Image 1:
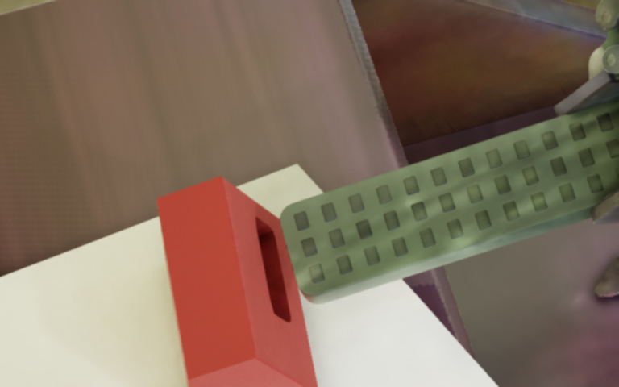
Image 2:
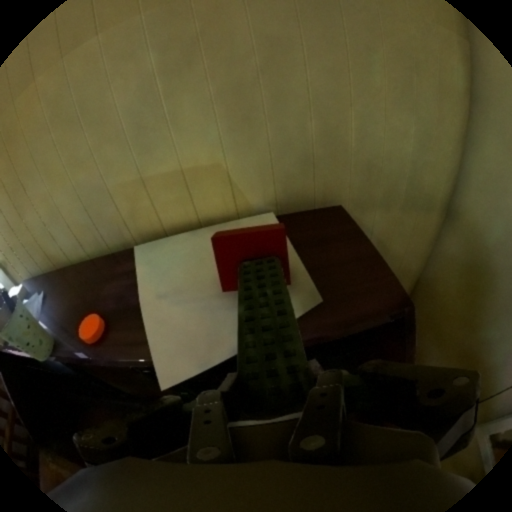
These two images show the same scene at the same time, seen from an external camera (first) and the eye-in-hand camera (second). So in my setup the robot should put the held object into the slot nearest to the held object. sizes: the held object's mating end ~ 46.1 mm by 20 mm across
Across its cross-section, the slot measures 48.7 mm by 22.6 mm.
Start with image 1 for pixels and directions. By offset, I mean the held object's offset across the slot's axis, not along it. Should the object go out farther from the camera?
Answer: Yes
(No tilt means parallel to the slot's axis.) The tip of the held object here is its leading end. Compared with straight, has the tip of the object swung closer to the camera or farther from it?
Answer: closer
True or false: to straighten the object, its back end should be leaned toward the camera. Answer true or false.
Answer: true
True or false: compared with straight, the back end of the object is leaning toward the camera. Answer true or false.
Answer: false
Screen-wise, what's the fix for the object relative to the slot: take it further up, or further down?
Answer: Take it further down on the screen.
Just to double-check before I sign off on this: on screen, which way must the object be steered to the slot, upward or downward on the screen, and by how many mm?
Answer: Downward, 2.1 mm
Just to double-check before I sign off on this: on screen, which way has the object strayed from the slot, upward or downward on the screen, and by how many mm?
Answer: Upward, 2.1 mm
